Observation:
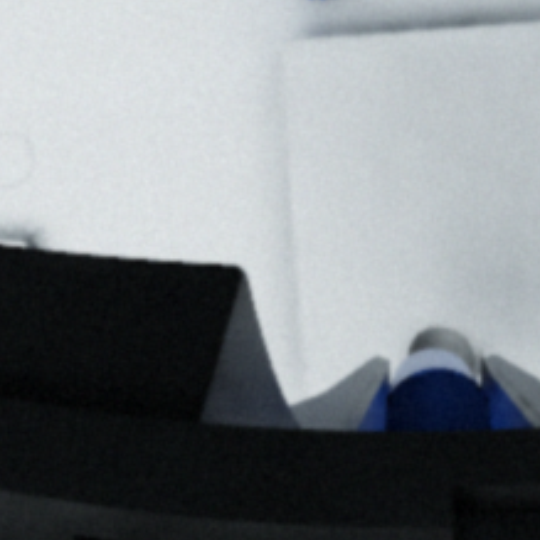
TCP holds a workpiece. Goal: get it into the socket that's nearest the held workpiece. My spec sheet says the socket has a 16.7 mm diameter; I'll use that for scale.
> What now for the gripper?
Tilt the workpiece's back end 5° right and 7° up in the image, pivoting on its leading end. Shift the workpiece 5.3 mm right and 7.3 mm up in the image. Then slide it straight in.
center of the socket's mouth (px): (446,358)
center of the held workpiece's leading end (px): (432,387)
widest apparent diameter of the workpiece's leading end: 83 px
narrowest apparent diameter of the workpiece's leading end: 77 px
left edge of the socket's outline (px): (407,357)
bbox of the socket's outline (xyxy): [408, 322, 483, 394]
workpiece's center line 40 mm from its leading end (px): (436,412)
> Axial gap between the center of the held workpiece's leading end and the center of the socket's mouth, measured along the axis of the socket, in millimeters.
Hard to tell from nearly end-on: roughly 8 to 32 mm. A side view would help.
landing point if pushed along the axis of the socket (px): (422,389)
